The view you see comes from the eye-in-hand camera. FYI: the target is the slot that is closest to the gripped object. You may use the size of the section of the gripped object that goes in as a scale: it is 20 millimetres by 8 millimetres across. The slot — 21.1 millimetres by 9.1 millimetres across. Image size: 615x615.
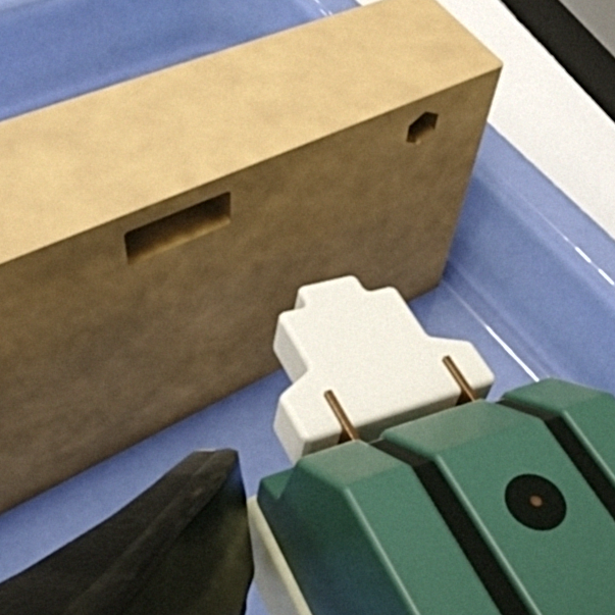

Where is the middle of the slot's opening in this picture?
(179, 227)

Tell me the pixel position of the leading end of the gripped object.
(322, 297)

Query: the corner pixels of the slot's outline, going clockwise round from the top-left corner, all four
(123, 233), (230, 190), (230, 223), (128, 266)

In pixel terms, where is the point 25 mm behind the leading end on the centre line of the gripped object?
(397, 419)

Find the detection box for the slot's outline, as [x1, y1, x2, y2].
[123, 190, 230, 266]

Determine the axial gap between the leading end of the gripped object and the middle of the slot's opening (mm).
35 mm

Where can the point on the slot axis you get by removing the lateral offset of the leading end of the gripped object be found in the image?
(286, 367)

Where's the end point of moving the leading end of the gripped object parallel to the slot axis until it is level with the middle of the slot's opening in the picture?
(206, 155)

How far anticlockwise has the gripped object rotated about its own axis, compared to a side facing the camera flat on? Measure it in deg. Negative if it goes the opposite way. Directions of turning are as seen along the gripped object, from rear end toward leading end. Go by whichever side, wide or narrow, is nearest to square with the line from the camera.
-30

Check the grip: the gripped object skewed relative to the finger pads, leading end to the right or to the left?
Left

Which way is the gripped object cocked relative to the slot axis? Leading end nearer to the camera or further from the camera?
Further

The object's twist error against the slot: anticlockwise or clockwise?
The twist error is clockwise.

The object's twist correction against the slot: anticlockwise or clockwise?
The twist correction is anticlockwise.

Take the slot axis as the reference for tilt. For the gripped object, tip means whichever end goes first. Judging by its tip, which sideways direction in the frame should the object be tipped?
Left

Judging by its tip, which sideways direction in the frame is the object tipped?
Right

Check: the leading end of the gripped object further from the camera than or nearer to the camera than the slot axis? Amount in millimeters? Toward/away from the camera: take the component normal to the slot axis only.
Nearer, 12 mm

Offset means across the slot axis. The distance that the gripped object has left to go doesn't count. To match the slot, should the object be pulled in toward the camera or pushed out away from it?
Pushed out

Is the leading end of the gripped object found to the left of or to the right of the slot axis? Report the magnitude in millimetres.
Right, 12 mm

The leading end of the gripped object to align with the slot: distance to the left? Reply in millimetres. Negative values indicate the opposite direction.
12
